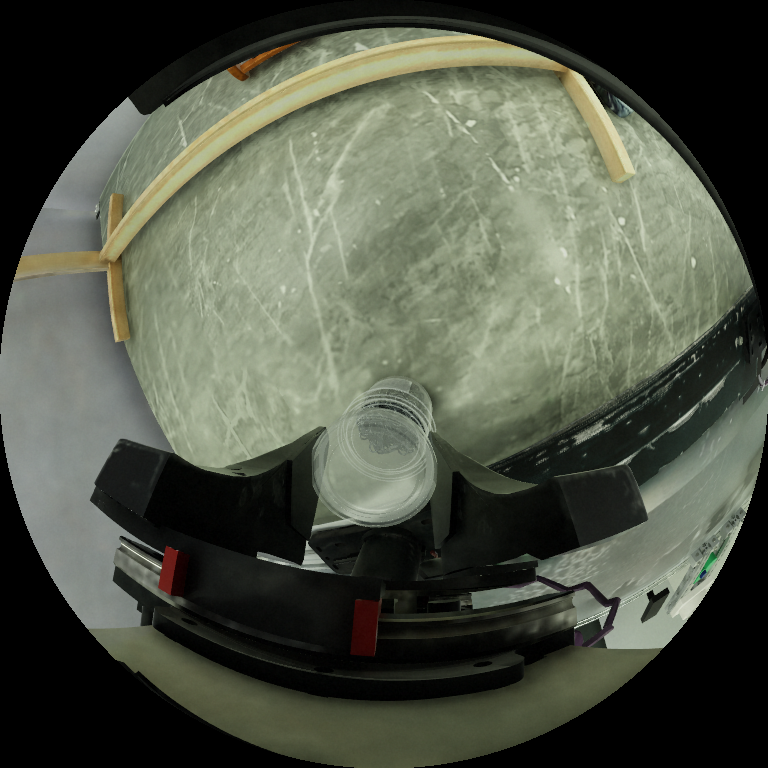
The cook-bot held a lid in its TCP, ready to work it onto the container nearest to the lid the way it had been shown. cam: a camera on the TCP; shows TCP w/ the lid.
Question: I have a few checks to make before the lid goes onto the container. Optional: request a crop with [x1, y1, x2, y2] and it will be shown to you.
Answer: [290, 340, 500, 550]
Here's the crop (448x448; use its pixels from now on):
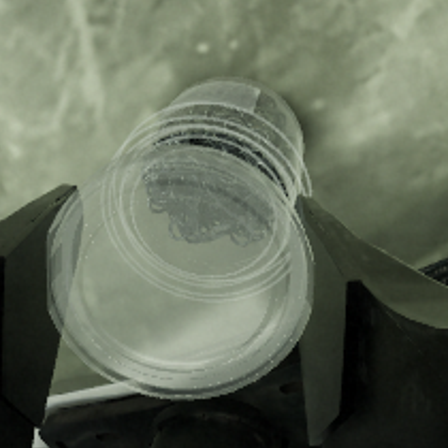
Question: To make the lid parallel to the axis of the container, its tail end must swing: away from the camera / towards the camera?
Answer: away
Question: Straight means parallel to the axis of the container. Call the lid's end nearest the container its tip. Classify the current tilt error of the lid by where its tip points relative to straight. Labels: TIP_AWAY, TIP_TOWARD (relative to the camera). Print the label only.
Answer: TIP_AWAY
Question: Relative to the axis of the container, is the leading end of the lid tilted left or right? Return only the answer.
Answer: left
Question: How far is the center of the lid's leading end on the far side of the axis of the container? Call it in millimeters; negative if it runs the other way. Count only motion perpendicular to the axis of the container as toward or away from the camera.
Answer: -2.8
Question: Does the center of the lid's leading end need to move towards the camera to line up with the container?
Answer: no
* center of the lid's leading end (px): (179, 268)
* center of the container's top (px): (201, 217)
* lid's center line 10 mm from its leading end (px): (176, 286)
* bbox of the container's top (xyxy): [118, 135, 290, 288]
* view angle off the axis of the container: 31 degrees
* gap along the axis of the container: 28.9 mm
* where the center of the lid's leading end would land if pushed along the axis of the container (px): (203, 209)
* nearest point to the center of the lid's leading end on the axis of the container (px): (177, 277)
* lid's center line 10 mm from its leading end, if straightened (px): (169, 293)
